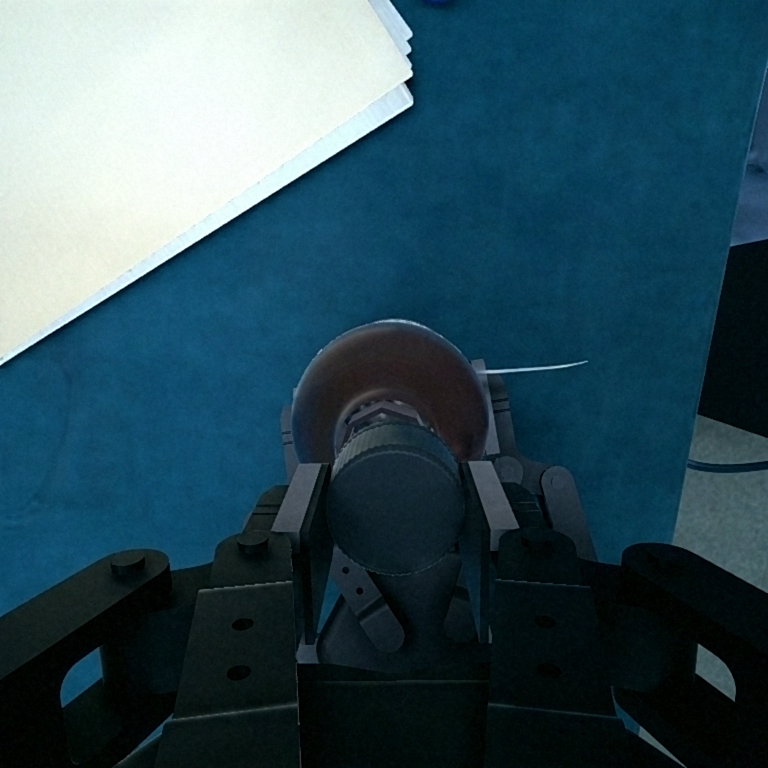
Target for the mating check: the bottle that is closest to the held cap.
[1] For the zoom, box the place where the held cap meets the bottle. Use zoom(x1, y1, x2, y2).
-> zoom(300, 370, 510, 580)
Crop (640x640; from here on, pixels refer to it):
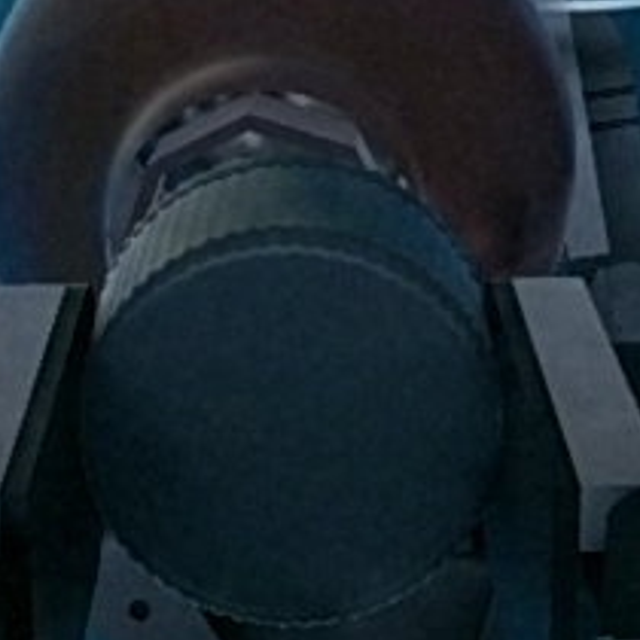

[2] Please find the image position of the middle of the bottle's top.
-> (261,258)

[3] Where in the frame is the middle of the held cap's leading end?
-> (291,337)

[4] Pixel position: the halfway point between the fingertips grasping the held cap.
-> (290,442)

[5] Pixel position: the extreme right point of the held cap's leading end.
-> (487,338)

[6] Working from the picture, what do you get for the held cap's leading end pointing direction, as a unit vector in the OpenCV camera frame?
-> [0.02, -0.22, 0.97]

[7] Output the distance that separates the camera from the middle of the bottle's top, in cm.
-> 17.7 cm

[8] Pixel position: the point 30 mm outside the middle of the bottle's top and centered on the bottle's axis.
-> (251,346)

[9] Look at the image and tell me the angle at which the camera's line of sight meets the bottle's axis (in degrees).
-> 11.8

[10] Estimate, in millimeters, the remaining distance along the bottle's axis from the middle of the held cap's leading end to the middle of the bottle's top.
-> Hard to tell from nearly end-on: roughly 0 to 19 mm. A side view would help.

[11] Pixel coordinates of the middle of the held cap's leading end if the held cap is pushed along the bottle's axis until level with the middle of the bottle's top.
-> (293,295)

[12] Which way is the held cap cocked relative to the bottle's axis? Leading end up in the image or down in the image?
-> up

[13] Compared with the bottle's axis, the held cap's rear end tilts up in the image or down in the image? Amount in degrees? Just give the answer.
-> 7.1° down

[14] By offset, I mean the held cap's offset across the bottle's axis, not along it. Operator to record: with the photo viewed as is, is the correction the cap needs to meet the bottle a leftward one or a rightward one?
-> Leftward

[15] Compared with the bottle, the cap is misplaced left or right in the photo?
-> Right

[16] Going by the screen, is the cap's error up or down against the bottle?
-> The error is down on the screen.

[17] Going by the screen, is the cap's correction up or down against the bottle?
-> The correction is up on the screen.
